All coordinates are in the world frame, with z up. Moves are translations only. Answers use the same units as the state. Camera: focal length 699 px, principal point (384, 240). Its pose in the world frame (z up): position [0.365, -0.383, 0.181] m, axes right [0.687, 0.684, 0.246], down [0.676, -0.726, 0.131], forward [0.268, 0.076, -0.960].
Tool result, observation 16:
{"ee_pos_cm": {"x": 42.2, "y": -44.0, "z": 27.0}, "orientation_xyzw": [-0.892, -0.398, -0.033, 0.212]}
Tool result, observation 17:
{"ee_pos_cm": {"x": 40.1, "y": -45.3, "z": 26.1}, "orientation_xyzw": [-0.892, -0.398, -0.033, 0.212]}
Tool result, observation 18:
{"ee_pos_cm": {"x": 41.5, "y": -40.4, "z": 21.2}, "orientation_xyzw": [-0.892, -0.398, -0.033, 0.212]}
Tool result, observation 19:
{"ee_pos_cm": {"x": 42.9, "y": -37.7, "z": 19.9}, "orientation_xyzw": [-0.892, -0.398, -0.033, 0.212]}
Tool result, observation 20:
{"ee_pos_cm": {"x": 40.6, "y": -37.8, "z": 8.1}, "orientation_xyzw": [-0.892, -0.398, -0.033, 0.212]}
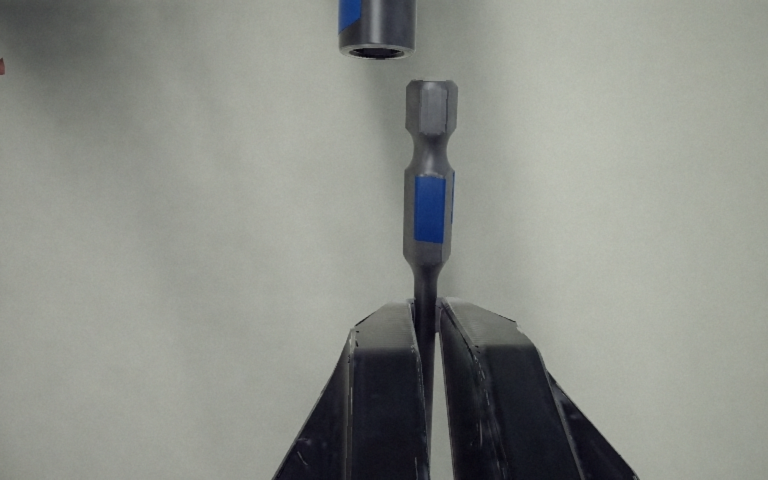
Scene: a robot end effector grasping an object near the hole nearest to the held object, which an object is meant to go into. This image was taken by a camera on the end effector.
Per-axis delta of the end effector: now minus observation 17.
{"x": 0.5, "y": 7.5, "z": -18.0}
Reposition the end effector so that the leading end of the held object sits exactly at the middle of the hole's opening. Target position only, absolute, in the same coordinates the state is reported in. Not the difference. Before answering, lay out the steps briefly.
Now at {"x": 40.6, "y": -37.8, "z": 8.1}
Move by {"x": -0.8, "y": -0.3, "z": -0.1}
x: 40.6 - 0.8 = 39.8
y: -37.8 - 0.3 = -38.1
z: 8.1 - 0.1 = 8.0
Answer: {"x": 39.8, "y": -38.1, "z": 8.0}
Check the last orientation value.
[-0.892, -0.398, -0.033, 0.212]
